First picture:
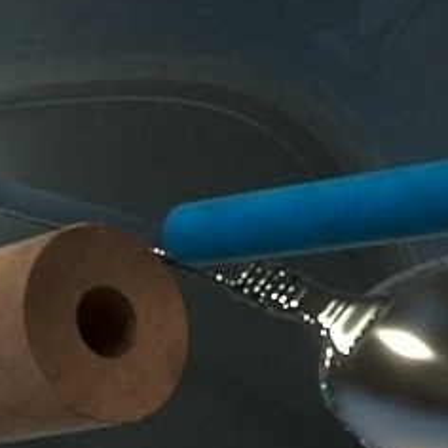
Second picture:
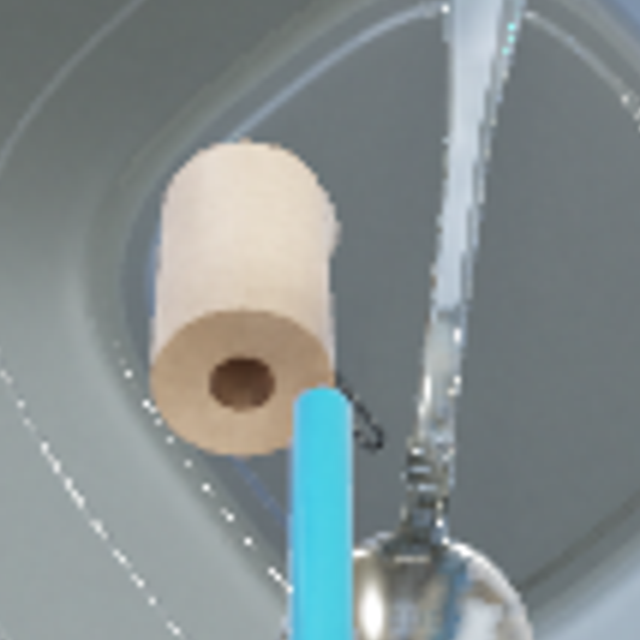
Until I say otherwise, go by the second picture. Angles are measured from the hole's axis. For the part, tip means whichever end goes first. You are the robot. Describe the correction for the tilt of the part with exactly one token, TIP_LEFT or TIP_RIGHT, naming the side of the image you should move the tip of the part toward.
TIP_LEFT
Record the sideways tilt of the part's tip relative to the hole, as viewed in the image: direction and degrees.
Right, 2°
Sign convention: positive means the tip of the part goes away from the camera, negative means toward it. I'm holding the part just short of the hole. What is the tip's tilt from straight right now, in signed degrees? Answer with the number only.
-5
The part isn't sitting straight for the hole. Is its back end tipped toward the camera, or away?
Away
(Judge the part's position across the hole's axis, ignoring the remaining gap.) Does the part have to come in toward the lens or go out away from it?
out
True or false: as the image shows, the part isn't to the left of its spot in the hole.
True
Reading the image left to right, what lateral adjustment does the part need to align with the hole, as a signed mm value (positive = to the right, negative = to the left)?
-10.0 mm
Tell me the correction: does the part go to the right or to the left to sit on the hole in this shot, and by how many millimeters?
To the left, 10.0 millimeters
